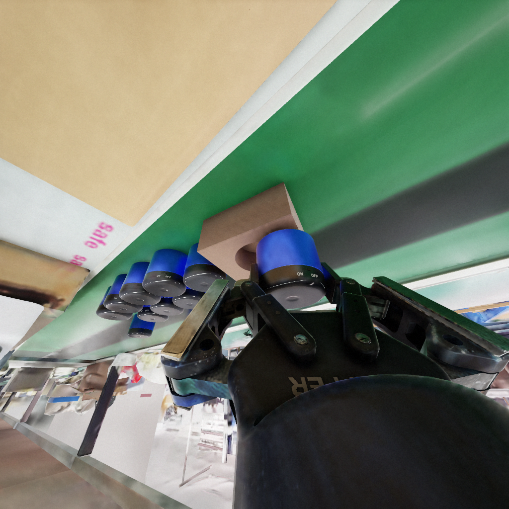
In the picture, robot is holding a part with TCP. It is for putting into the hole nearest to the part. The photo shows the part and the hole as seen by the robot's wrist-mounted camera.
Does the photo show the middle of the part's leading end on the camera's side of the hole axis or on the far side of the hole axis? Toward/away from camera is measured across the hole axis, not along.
camera's side

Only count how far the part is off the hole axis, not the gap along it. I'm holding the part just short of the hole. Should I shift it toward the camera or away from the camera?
I should shift it away from the camera.

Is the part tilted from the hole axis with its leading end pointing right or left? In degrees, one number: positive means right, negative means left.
1

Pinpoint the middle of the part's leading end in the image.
(284, 249)

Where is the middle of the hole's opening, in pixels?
(260, 258)

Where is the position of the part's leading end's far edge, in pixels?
(285, 264)

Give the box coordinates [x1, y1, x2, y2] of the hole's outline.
[234, 241, 286, 272]

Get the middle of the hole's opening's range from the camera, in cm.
19.8 cm

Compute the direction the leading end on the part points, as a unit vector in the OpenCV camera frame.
[-0.01, -0.80, 0.60]

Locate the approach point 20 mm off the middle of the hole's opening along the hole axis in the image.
(261, 273)

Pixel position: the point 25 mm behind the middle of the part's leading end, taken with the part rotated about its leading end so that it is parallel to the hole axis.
(288, 269)

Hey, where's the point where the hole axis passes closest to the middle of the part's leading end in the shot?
(261, 262)

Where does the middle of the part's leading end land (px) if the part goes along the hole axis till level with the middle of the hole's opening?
(284, 244)
